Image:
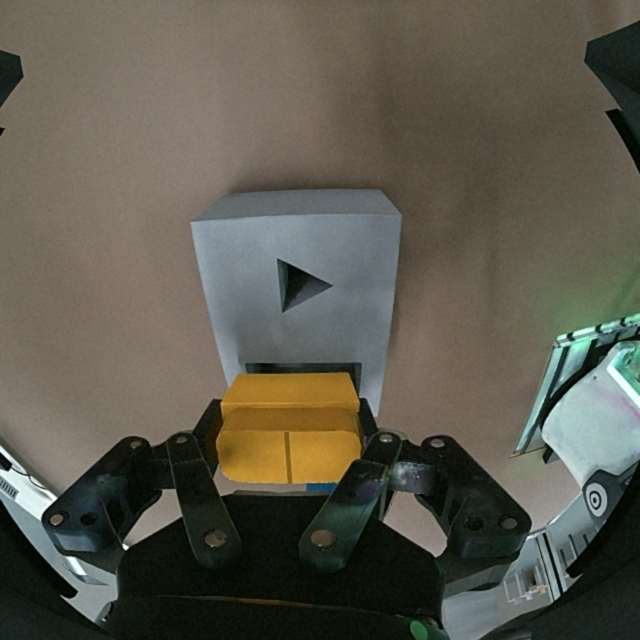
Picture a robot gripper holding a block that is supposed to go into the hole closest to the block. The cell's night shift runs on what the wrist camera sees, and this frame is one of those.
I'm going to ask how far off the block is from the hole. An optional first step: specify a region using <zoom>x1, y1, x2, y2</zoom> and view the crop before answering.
<zoom>150, 290, 420, 560</zoom>
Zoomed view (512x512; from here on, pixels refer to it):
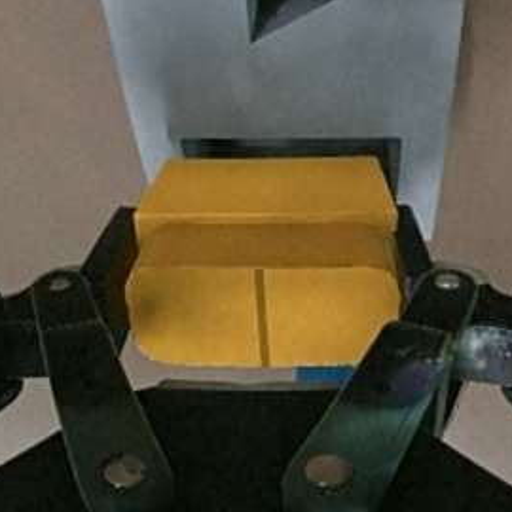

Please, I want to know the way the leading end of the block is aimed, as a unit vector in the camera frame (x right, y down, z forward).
[-0.04, -0.20, 0.98]

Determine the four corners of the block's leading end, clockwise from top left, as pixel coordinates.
[164, 158], [377, 155], [375, 250], [174, 252]

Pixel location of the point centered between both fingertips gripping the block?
[270, 235]

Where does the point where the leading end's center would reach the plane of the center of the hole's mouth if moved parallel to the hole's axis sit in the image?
[274, 182]

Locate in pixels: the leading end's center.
[272, 207]

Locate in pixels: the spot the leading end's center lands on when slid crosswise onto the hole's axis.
[290, 204]

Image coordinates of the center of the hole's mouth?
[292, 179]

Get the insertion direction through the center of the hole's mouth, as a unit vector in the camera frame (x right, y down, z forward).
[0.01, -0.56, 0.83]

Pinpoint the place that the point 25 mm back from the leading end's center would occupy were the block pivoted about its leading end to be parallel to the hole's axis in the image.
[266, 275]

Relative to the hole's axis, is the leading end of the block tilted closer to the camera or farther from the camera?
farther

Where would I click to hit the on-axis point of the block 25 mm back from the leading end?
[268, 248]

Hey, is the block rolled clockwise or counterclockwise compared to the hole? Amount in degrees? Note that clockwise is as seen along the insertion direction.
1 degree clockwise
